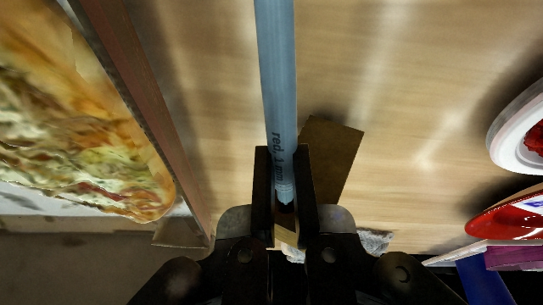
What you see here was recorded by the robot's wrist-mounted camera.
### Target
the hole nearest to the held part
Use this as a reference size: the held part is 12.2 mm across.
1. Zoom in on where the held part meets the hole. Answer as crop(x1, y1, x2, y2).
crop(230, 140, 330, 240)
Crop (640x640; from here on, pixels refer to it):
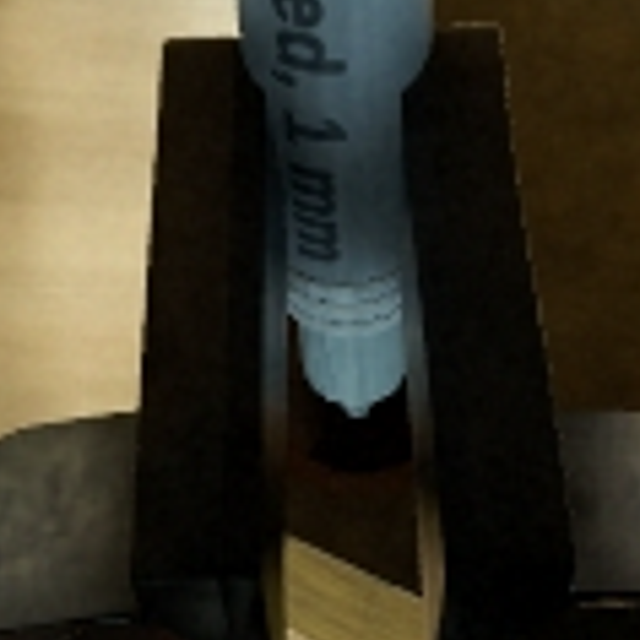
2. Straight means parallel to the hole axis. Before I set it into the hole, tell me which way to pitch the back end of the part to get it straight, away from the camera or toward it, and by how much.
Toward the camera by 5°
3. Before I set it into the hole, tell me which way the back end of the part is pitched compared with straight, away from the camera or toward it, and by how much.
Away from the camera by 5°
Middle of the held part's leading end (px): [358, 409]
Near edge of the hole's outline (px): [364, 473]
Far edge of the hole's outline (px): [354, 310]
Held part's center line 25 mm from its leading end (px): [349, 256]
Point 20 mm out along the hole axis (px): [353, 292]
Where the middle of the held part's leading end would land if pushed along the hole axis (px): [359, 420]
